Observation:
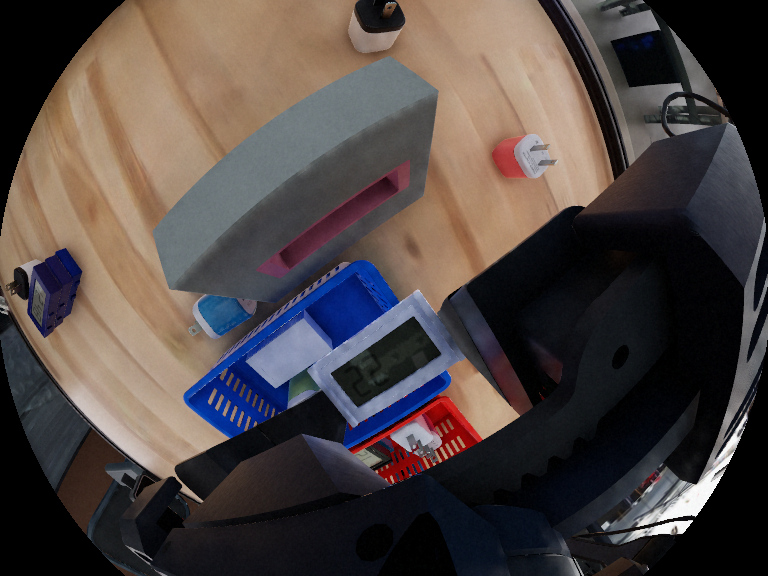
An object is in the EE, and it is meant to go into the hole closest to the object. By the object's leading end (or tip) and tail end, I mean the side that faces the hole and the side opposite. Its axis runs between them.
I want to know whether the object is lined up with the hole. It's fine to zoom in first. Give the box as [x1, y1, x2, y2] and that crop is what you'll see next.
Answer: [180, 120, 490, 430]
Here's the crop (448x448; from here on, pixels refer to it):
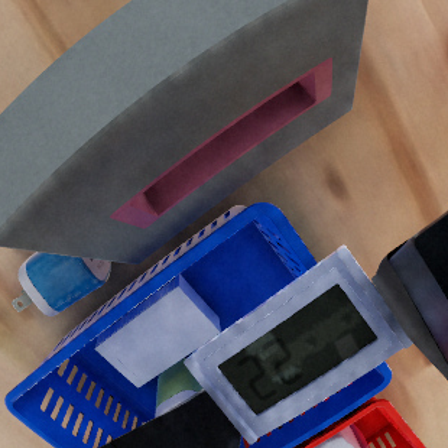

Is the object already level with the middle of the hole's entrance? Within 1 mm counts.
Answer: No

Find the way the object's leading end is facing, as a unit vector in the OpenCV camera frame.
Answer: [-0.59, -0.81, 0.03]

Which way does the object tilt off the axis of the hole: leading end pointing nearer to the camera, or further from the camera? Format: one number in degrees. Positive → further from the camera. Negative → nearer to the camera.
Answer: -6

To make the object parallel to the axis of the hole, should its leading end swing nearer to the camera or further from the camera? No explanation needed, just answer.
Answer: Further

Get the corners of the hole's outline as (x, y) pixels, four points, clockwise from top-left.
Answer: [128, 204], [314, 70], [316, 102], [157, 216]

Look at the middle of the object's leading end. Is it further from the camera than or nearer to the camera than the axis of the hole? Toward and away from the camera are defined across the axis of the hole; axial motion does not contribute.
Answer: Further

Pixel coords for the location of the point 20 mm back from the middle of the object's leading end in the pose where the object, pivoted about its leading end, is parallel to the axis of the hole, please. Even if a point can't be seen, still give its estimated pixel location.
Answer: [302, 359]

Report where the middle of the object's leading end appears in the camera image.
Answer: [262, 304]

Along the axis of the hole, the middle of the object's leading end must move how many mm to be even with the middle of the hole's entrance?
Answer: 42.6 mm

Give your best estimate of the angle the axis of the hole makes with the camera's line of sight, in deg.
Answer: 65

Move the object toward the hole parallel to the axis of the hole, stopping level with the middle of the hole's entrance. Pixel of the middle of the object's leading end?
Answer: [185, 190]

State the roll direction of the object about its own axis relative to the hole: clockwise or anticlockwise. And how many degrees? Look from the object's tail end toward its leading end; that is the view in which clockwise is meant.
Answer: 7° anticlockwise

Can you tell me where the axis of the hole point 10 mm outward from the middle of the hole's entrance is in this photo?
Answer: [246, 172]
